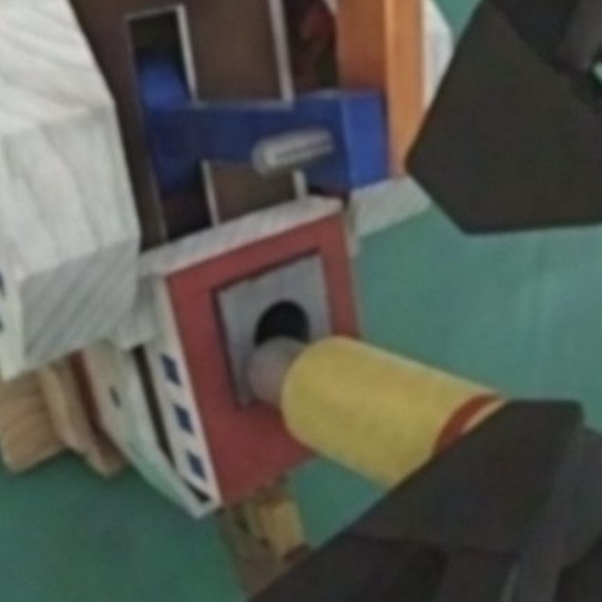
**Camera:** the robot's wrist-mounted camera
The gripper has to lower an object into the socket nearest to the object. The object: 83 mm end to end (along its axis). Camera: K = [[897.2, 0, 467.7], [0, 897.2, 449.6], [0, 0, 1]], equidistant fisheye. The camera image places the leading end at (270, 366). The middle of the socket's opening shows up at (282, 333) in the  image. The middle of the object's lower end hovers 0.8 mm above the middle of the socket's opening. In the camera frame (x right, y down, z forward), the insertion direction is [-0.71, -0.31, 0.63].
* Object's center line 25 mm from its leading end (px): (340, 397)
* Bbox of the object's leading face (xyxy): [244, 337, 295, 395]
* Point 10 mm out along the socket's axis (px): (309, 344)
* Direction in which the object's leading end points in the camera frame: [-0.70, -0.30, 0.65]
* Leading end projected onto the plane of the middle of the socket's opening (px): (268, 365)
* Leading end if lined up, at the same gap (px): (284, 334)
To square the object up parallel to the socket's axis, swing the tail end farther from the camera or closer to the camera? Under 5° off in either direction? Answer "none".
none
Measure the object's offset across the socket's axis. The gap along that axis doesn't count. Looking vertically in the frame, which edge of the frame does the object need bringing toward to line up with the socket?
The top edge
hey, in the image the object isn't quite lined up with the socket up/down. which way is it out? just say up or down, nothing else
down
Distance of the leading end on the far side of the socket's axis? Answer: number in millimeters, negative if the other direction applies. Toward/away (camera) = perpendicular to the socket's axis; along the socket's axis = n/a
-0.2
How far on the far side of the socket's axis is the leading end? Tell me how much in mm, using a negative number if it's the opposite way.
-0.2
